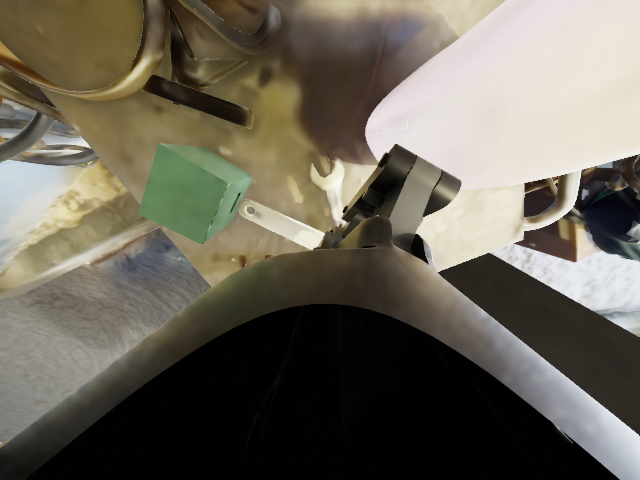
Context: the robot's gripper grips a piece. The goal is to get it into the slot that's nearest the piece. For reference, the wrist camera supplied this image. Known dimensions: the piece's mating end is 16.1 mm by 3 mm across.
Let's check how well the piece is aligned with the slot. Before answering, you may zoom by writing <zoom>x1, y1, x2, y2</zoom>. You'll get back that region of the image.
<zoom>210, 160, 320, 270</zoom>
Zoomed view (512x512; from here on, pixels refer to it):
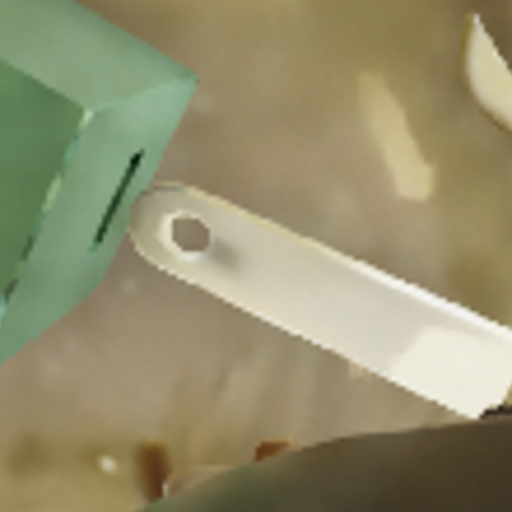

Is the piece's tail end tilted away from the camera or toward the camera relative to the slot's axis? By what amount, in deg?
1° toward

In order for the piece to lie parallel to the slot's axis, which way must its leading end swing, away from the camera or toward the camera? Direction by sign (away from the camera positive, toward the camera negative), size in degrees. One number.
-1

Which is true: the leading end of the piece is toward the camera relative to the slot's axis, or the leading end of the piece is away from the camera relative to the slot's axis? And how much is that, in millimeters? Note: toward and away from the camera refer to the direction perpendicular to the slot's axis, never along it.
Unclear from this view: probably between 3 mm toward and 11 mm away. I'd look again from closer, or from another side.

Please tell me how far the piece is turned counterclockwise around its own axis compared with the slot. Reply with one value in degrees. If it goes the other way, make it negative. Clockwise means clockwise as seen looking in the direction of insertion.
4

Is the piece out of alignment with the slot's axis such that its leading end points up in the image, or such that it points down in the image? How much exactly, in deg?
4° down

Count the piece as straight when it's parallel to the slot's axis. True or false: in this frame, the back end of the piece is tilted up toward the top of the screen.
True
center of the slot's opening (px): (115, 202)
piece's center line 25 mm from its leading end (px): (275, 274)
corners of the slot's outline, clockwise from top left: (133, 154), (145, 148), (99, 246), (85, 255)
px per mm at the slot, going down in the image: 6.4
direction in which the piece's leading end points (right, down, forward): [-0.88, -0.41, -0.23]
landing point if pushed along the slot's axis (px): (123, 202)
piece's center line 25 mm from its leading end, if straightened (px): (270, 284)
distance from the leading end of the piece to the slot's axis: 5 mm
